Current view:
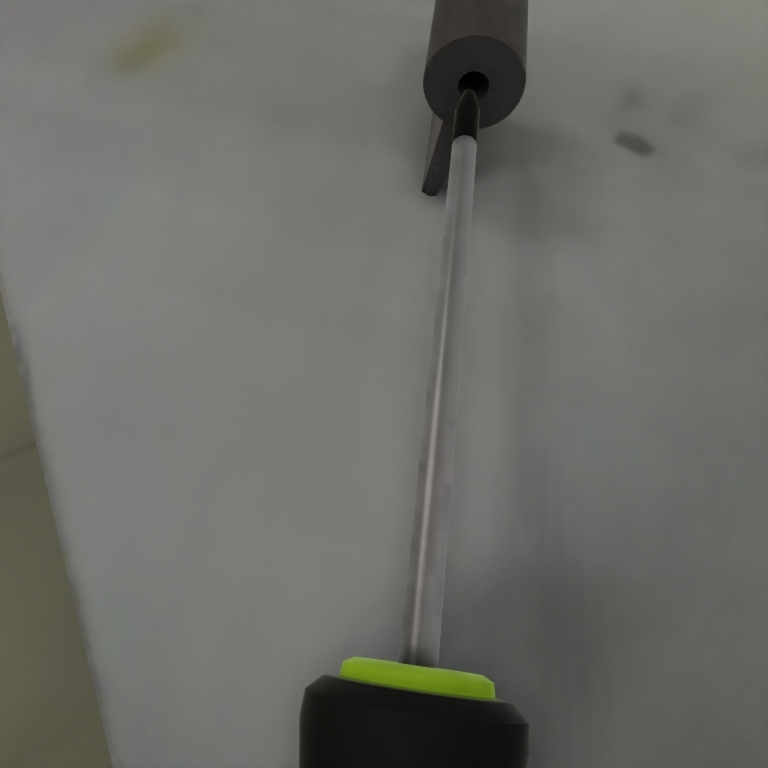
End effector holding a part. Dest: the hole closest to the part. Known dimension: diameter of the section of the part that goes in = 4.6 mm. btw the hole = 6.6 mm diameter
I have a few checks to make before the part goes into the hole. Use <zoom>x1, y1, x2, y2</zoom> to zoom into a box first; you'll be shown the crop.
<zoom>330, 0, 610, 280</zoom>
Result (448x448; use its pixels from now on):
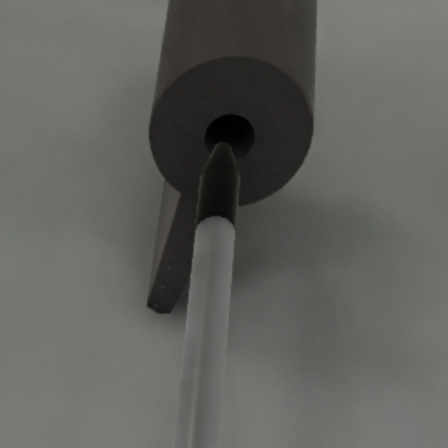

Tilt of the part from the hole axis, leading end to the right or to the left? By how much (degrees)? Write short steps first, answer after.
Leading end at (222, 146)
30 mm back along its center line: (206, 332)
If it were straight, that would be at (204, 335)
The difference has a component of 1.4 px to the right
At about 9.66 px/mm, that's 1.4 / 9.66 = 0.1 mm
Its tail end leans asin(0.1 / 30) = 0° that way
So: 0 degrees

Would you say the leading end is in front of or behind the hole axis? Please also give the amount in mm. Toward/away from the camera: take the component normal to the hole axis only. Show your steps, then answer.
Leading end at (222, 146), hole at (229, 138)
Gap along the axis ≈ 11.9 mm
Pushed straight in, it lands at (229, 84)
Its miss has a component of 53.6 px toward the viewer
Scale that way ≈ 7.51 px/mm
Offset = 53.6 / 7.51 = 7.1 mm
So: In front, 7.1 mm

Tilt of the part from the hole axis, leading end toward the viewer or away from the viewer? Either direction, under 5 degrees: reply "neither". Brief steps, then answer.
Leading end at (222, 146)
30 mm back along its center line: (206, 332)
If it were straight, that would be at (204, 335)
The difference has a component of 2.5 px toward the viewer
At about 7.08 px/mm, that's 2.5 / 7.08 = 0.4 mm
Its tail end leans asin(0.4 / 30) = 1° that way, so its leading end points away from the viewer
So: neither
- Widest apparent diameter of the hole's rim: 50 px
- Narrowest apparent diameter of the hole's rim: 46 px
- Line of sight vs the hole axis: 35 degrees
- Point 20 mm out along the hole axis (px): (219, 244)
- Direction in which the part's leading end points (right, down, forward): [0.13, -0.89, 0.44]
